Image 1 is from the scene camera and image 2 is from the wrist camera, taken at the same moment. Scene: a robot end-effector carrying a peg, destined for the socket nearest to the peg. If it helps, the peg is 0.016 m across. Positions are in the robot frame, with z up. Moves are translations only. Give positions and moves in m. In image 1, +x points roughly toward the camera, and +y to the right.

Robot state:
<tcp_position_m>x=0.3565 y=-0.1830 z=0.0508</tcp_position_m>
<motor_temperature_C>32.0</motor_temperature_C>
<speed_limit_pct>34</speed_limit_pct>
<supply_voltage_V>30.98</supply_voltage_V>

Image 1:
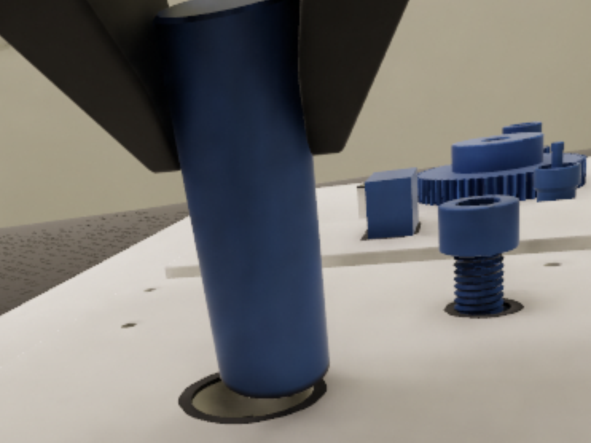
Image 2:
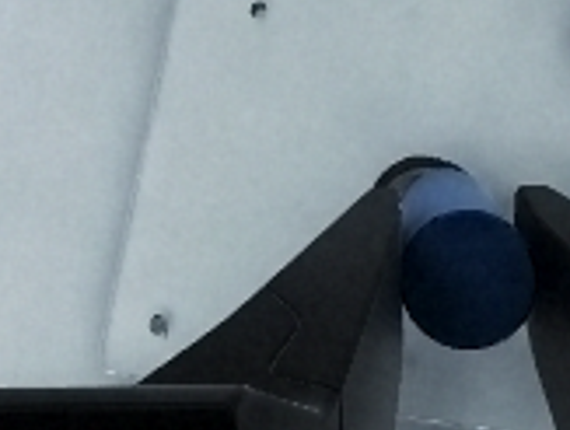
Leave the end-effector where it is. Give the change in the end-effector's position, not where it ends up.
x=0.0000 y=0.0000 z=0.0000
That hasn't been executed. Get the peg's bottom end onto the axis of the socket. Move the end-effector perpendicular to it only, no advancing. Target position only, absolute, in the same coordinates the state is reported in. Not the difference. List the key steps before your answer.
Now at x=0.3565 y=-0.1830 z=0.0508
Move by x=-0.0004 y=-0.0037 z=0.0000
x: 0.3565 - 0.0004 = 0.3561
y: -0.1830 - 0.0037 = -0.1867
z: 0.0508 + 0.0000 = 0.0508
=> x=0.3561 y=-0.1867 z=0.0508
